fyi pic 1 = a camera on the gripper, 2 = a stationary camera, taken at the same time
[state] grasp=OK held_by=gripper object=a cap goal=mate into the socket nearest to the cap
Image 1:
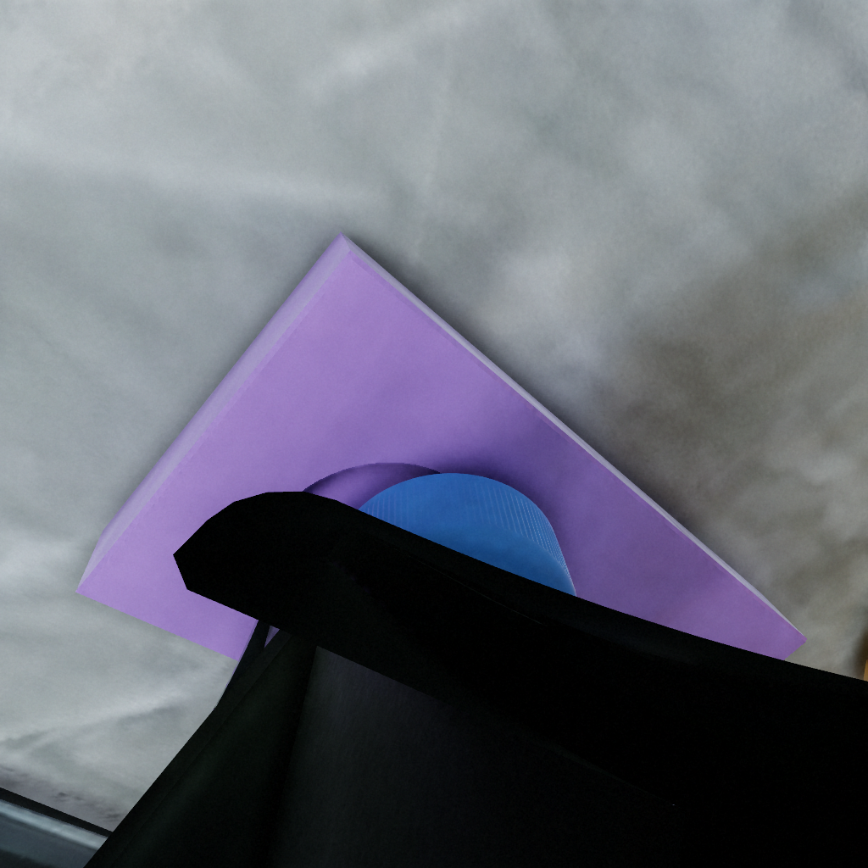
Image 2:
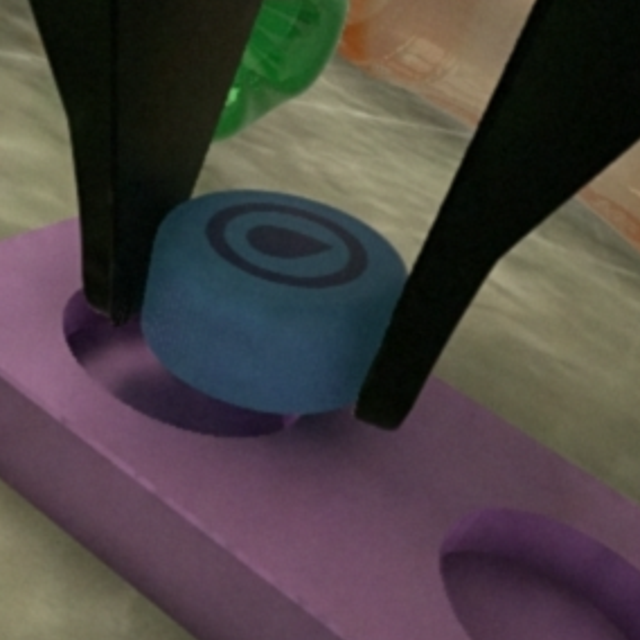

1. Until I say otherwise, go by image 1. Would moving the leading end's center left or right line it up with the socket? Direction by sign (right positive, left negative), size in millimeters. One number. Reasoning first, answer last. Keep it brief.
Leading end at (446, 571), socket at (379, 565)
Gap along the axis ≈ 4.1 mm
Pushed straight in, it lands at (440, 554)
Its miss has a component of 61.6 px right
Scale that way ≈ 6.71 px/mm
Offset = 61.6 / 6.71 = 9.2 mm
=> -9.2
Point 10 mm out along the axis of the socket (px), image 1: (389, 612)
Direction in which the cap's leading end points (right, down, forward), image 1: [-0.05, -0.45, 0.89]
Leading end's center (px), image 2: (261, 335)
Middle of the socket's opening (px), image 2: (188, 348)
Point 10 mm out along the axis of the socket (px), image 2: (213, 287)
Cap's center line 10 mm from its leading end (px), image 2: (279, 270)
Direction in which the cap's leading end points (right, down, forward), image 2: [-0.13, 0.73, 0.67]
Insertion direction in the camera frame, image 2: [-0.29, 0.72, 0.63]
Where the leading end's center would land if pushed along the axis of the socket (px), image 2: (250, 358)

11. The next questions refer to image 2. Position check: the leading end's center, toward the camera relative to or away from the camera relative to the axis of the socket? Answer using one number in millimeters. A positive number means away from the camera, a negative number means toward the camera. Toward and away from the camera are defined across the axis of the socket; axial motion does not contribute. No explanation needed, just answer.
4.1

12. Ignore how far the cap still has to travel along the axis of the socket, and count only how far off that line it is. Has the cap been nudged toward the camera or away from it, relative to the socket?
Away from it
